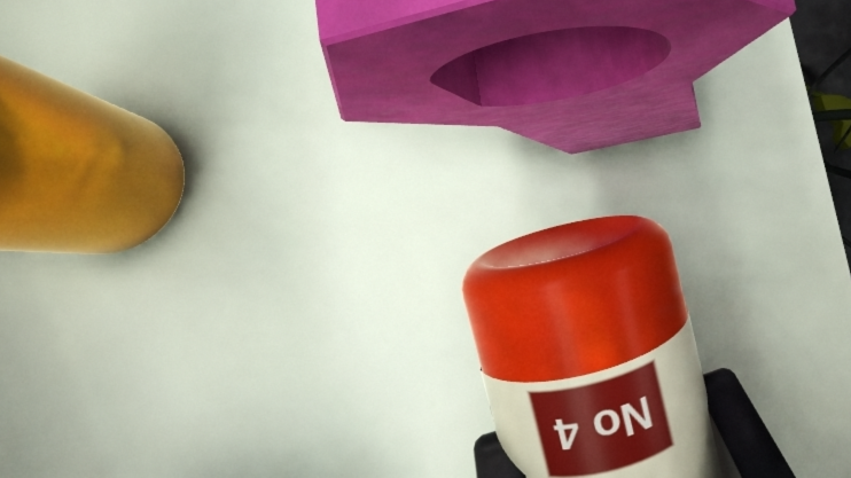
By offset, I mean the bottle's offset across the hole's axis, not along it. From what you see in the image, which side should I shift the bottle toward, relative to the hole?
The right

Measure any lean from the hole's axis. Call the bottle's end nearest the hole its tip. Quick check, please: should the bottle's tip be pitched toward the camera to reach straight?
No

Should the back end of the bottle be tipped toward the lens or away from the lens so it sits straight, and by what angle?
Toward the lens, 13°

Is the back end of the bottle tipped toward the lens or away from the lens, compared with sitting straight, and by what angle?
Away from the lens, 13°

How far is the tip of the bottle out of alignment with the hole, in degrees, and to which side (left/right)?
5 degrees, left

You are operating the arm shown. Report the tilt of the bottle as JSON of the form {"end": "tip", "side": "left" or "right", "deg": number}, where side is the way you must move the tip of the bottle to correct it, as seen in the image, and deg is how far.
{"end": "tip", "side": "right", "deg": 5}

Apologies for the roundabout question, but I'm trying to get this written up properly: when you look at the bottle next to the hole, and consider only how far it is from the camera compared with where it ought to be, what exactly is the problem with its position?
It's too far from the camera
